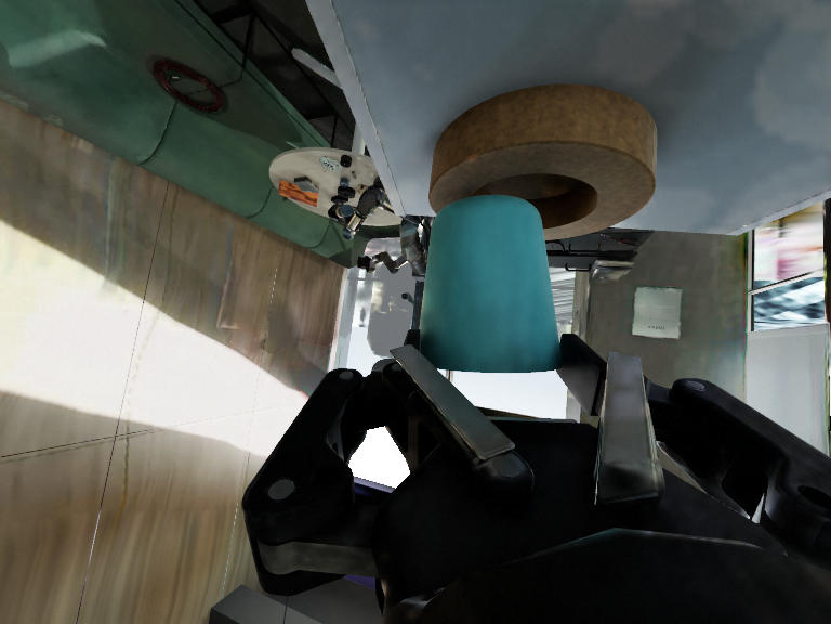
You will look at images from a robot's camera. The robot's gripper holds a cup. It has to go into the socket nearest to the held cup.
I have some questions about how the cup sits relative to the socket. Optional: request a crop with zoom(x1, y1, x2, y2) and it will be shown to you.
zoom(290, 100, 630, 440)
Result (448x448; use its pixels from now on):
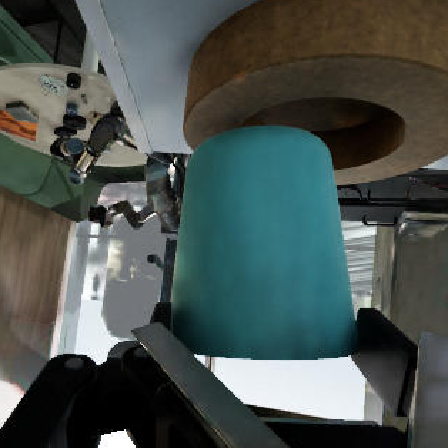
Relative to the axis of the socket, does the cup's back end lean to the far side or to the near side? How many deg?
5° to the far side
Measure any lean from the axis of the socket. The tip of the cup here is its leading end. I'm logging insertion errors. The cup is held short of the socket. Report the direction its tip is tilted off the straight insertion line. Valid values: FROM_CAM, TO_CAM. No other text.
TO_CAM
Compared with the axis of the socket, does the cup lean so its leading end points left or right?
left
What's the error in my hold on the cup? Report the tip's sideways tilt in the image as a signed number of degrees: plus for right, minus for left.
-5°
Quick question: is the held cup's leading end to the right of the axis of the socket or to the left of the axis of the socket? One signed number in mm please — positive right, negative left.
-23.7
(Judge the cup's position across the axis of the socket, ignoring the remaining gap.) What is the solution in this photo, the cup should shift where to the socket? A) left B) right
B
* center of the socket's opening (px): [315, 141]
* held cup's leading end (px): [256, 145]
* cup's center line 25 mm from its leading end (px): [256, 204]
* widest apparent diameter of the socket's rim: 173 px
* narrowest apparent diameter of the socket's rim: 74 px
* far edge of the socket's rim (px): [308, 171]
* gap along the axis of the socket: 4.0 mm
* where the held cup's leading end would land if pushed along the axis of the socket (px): [257, 136]
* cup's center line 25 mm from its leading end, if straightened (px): [250, 202]
